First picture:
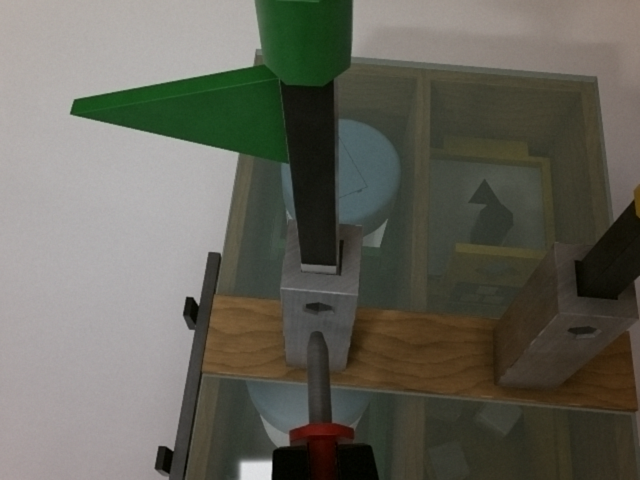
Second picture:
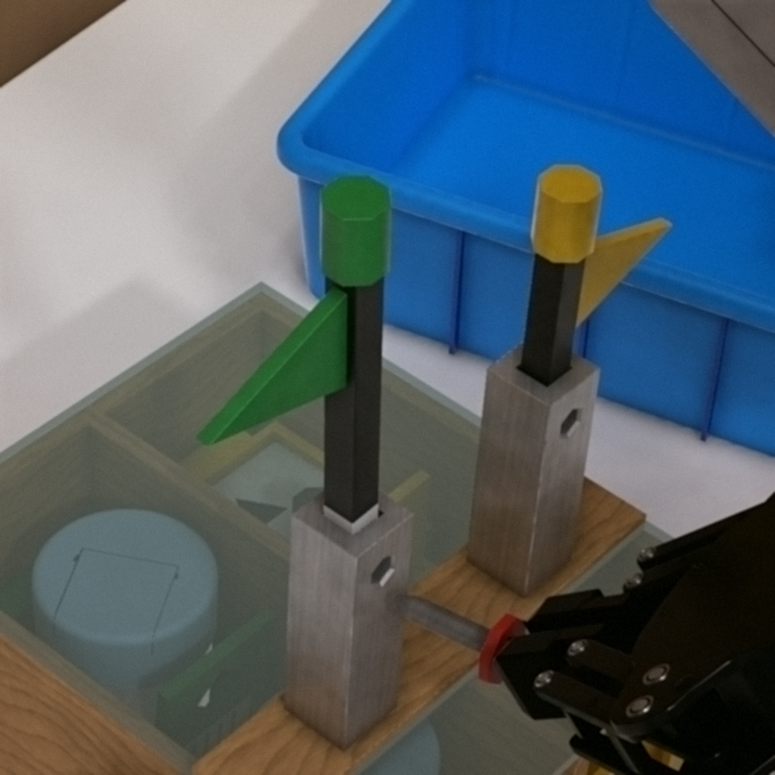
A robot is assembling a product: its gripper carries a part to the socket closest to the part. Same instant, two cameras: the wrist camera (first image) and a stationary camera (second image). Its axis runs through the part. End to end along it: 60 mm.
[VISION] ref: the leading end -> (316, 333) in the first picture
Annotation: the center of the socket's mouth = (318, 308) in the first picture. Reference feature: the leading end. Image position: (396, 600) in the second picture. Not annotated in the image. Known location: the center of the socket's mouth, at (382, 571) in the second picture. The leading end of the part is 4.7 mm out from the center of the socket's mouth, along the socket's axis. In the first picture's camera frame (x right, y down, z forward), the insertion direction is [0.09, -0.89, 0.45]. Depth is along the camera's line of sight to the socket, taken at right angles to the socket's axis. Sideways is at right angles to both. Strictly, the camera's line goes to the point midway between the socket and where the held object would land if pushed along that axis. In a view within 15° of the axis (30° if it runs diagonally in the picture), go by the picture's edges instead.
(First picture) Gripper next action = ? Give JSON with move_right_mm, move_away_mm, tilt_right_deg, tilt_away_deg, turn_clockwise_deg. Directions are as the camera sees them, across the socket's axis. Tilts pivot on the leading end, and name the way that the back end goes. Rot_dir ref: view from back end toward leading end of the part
{"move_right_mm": 0.0, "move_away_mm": -6.0, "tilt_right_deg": -7, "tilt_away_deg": 4, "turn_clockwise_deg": 0}
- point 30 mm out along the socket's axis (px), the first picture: (307, 422)
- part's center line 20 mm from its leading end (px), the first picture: (319, 405)
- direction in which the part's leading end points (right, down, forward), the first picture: [-0.05, -0.86, 0.51]
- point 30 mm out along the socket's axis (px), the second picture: (483, 639)
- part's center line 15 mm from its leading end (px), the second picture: (451, 625)
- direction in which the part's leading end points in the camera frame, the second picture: [-0.83, -0.35, 0.43]
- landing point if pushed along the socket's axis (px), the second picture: (381, 589)
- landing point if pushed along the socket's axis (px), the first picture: (317, 316)

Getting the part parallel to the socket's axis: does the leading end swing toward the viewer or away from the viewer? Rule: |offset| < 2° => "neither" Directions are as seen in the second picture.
neither
